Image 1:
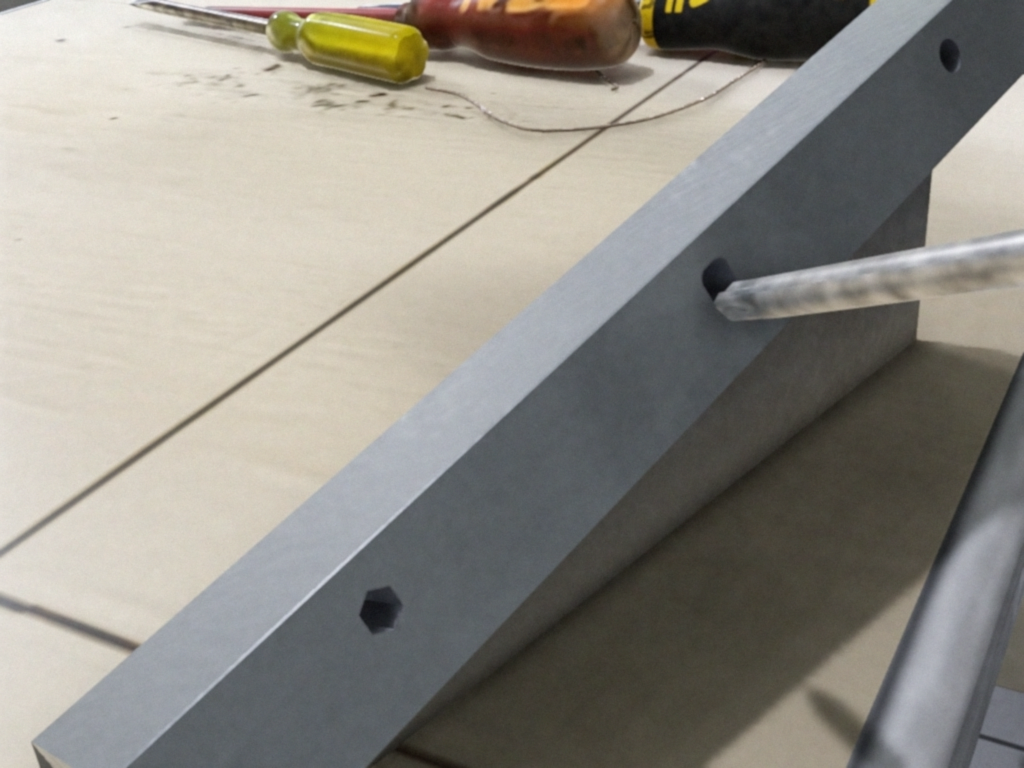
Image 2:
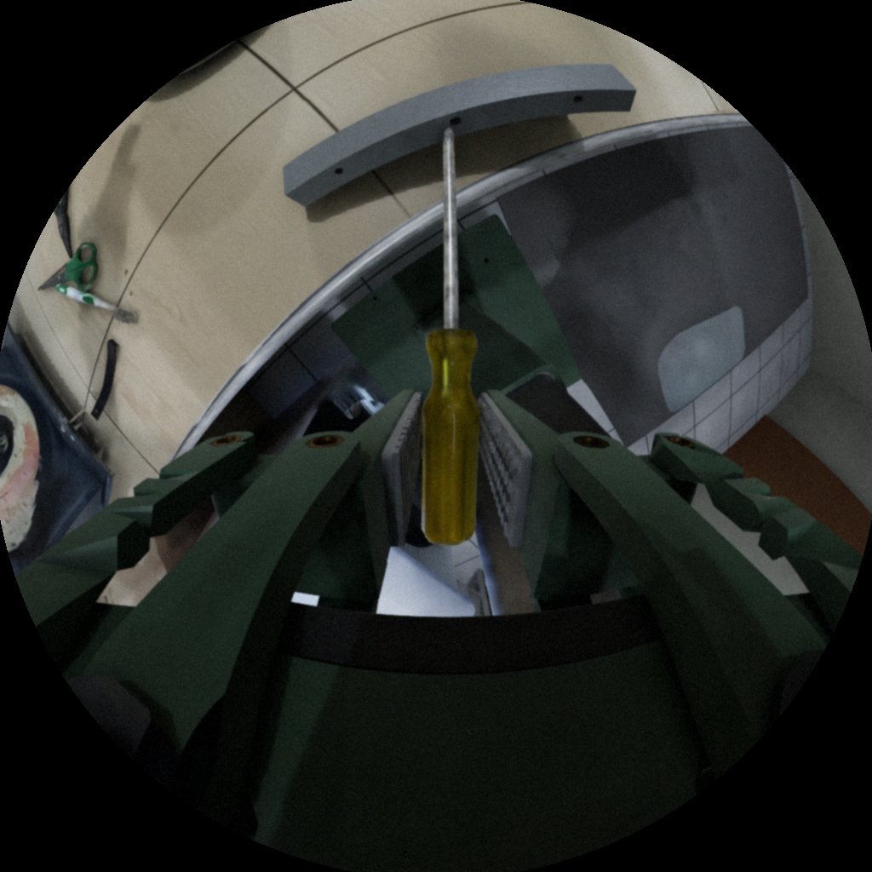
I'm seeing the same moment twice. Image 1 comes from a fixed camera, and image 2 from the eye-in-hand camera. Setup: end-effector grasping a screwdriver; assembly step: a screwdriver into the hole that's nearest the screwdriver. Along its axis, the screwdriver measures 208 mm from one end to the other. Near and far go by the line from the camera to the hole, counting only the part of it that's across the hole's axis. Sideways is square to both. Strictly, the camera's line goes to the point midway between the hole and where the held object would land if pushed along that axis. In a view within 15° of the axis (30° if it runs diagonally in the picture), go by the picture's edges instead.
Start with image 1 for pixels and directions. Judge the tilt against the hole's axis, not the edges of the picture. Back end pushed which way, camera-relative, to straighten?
Away from the camera.
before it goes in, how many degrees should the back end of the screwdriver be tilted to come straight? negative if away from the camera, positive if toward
-15.2°
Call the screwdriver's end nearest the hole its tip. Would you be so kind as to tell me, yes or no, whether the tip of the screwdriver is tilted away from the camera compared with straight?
Yes
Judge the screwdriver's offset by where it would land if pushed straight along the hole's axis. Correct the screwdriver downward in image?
No
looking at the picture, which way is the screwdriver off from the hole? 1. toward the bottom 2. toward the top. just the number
1
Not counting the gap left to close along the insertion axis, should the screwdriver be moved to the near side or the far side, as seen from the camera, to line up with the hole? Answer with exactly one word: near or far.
far
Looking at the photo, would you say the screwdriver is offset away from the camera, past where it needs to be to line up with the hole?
No
